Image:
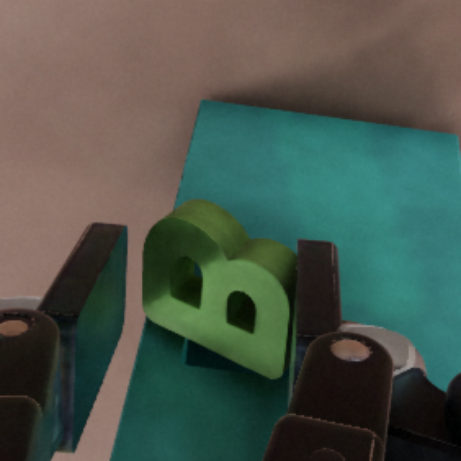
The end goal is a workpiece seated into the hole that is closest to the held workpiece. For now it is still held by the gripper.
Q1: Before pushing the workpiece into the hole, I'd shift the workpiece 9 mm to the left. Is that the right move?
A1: No. That move goes the wrong way. Swing the workpiece's rear end 15 degrees toward the viewer, pivoting on its leading end. Turn it 25 degrees anticlockwise, as seen from its rear end. Move the workpiece 9 mm to the right. Then guide it straight in.

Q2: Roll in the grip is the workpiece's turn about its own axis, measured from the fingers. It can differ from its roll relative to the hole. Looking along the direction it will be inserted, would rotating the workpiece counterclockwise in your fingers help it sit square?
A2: Yes

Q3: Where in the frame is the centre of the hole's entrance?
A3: (267, 354)

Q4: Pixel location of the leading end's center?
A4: (219, 337)

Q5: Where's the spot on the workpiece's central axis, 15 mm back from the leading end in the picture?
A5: (226, 270)

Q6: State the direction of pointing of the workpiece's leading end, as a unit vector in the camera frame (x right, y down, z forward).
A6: [-0.11, 0.92, 0.37]

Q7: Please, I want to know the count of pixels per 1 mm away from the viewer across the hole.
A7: 4.7

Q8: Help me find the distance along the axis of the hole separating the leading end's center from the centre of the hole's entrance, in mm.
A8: 4

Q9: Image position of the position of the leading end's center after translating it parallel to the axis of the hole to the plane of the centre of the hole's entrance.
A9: (218, 348)
